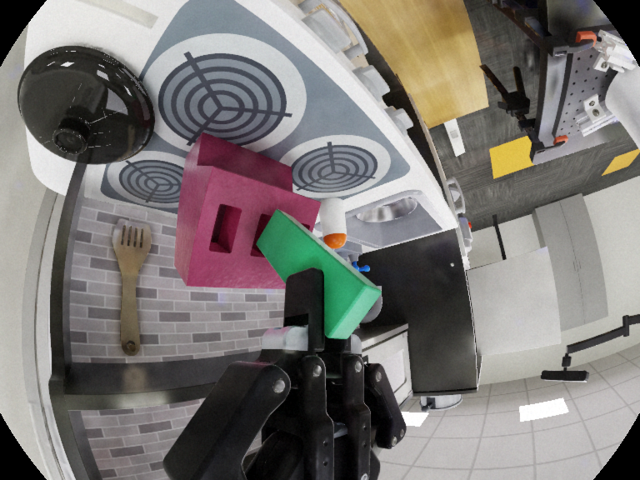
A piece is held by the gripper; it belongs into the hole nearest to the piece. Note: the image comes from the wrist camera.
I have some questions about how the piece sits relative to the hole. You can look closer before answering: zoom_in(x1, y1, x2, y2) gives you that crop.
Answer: zoom_in(190, 120, 430, 360)
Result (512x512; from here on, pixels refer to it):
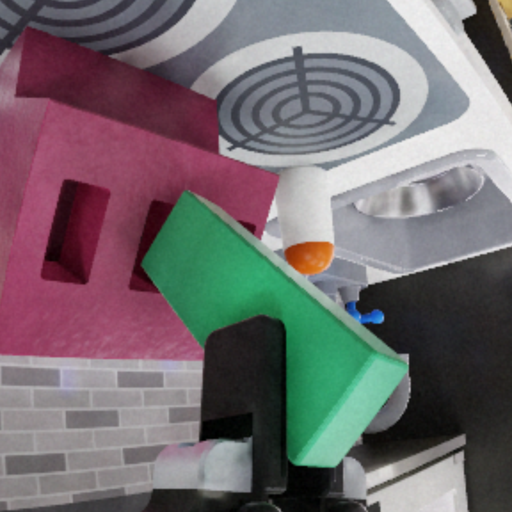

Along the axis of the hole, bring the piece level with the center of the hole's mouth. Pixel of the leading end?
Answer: (172,231)

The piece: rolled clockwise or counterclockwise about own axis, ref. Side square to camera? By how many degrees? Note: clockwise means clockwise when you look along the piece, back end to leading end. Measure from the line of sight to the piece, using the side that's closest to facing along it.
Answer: 18° counterclockwise

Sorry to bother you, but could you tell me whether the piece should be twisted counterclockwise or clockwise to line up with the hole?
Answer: Counterclockwise

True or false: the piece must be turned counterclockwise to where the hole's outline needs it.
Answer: True

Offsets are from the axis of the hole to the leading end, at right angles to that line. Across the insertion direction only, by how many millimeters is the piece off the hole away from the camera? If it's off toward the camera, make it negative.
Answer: +1.8 mm

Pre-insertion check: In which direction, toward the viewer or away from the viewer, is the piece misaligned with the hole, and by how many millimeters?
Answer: Away from the viewer, 1.8 mm

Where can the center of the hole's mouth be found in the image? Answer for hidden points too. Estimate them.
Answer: (159,248)

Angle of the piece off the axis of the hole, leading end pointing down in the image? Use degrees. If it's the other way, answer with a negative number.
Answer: -13

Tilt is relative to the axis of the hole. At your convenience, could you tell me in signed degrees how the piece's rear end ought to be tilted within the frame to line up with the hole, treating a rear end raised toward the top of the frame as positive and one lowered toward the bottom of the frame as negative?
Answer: +13°

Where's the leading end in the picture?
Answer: (178,234)

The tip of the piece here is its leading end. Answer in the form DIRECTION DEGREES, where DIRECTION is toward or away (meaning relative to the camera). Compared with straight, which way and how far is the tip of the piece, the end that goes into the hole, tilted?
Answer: away 5

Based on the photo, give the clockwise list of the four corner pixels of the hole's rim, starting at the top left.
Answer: (151,198), (191,208), (168,294), (127,289)

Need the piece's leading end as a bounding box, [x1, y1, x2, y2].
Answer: [138, 187, 218, 278]

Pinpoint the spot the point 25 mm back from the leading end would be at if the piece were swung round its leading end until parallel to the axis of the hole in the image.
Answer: (226,255)
